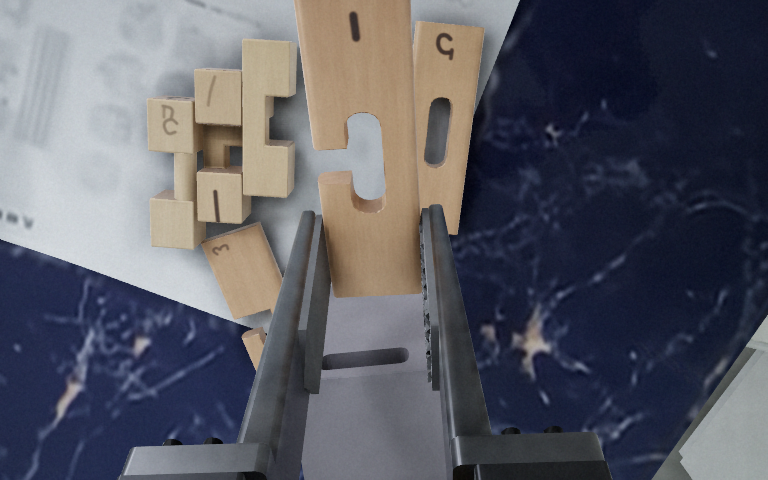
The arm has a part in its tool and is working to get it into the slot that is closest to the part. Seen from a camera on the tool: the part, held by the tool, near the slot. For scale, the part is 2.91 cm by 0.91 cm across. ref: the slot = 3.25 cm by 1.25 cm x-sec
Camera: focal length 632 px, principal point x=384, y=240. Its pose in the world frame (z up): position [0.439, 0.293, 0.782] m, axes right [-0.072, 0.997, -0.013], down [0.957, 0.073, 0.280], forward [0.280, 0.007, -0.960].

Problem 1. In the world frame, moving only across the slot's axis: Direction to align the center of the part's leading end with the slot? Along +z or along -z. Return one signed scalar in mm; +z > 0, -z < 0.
-16.2
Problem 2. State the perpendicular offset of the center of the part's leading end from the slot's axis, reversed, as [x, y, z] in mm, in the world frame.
[1.7, -9.0, -16.2]
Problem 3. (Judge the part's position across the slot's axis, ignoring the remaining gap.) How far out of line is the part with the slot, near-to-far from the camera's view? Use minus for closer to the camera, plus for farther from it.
-16.9 mm
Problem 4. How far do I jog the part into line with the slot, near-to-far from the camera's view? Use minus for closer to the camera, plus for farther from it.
+16.9 mm
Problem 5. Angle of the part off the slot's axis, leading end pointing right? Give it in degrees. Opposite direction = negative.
-1.2
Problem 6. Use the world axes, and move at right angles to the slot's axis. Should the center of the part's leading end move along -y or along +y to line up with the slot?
-y
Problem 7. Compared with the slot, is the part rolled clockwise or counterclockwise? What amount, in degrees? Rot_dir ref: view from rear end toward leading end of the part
clockwise, 1.2°
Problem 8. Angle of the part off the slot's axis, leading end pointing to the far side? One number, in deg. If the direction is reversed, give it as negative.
14.5
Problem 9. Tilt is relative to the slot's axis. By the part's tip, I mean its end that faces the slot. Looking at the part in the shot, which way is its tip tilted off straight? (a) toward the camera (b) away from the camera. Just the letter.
b
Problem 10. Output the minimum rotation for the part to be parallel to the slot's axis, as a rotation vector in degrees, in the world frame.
[3, -14, 2]
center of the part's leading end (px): x=378, y=288
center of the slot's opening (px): x=364, y=358
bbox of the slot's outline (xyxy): [318, 347, 409, 369]
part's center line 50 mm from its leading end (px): x=365, y=143
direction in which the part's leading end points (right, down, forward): [0.07, 0.86, 0.51]
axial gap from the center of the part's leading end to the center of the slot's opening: 32.1 mm
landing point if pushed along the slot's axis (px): x=389, y=378
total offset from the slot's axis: 18.6 mm
